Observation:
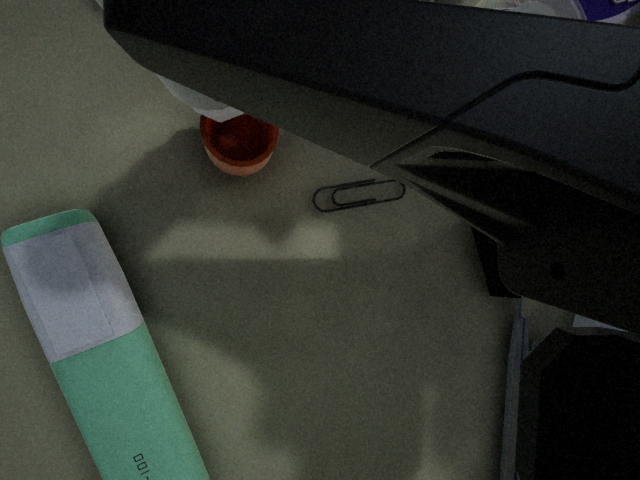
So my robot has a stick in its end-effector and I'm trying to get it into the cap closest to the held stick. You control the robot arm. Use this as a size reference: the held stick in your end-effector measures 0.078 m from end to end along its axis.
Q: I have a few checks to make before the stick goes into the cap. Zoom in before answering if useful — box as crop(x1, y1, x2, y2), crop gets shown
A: crop(50, 0, 310, 260)
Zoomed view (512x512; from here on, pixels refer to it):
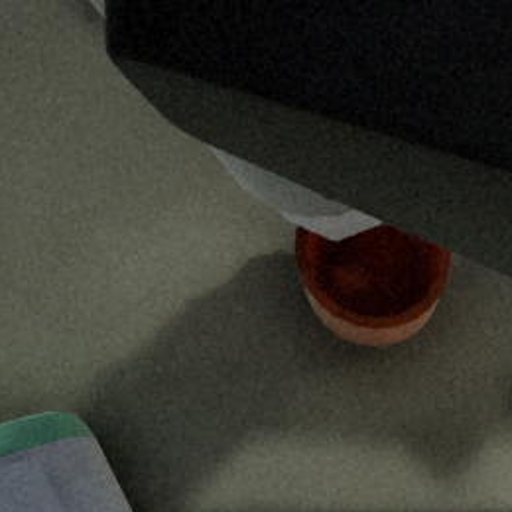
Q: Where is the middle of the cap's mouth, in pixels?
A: (375, 251)
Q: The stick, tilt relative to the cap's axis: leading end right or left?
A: Right
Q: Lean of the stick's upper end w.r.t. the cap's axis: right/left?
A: Left
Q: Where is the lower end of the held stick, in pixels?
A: (333, 174)
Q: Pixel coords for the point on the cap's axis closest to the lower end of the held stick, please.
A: (375, 239)
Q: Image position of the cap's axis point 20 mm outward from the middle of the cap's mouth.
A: (377, 203)
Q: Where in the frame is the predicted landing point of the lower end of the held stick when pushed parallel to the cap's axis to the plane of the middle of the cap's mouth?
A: (335, 190)
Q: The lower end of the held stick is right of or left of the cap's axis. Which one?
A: Left
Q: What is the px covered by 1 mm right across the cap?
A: 7.3
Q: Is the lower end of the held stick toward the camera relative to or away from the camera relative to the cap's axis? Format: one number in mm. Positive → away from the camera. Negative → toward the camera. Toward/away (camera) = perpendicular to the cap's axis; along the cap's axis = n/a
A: 8.1
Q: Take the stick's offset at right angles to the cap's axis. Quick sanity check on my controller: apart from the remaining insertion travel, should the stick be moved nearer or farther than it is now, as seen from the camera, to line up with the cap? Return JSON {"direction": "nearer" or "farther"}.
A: {"direction": "nearer"}
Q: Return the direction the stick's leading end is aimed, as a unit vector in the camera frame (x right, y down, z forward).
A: [-0.13, -0.07, 0.99]
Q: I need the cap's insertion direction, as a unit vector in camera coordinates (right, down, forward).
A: [-0.23, -0.04, 0.97]
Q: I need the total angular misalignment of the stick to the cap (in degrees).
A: 6 degrees
